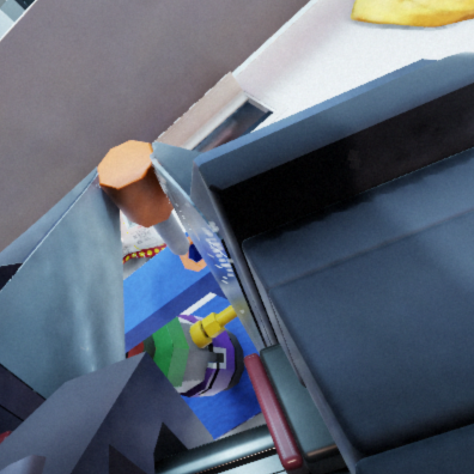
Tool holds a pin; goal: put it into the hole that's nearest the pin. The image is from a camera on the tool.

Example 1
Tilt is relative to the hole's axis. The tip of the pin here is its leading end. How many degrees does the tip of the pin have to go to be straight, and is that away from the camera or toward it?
11°, toward the camera
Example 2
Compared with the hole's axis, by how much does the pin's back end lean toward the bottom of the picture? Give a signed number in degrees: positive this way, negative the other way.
-12
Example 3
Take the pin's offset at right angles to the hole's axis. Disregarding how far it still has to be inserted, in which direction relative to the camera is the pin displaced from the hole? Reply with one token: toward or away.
toward
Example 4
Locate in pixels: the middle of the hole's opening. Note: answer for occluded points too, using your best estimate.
[196, 250]
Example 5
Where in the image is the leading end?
[182, 249]
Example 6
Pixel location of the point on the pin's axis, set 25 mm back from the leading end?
[167, 226]
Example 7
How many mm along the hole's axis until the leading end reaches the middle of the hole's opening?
25.3 mm
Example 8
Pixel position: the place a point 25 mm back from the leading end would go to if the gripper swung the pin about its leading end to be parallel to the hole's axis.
[153, 232]
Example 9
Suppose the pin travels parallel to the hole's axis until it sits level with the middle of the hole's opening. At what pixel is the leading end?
[206, 262]
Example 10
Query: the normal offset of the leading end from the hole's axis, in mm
9.7 mm
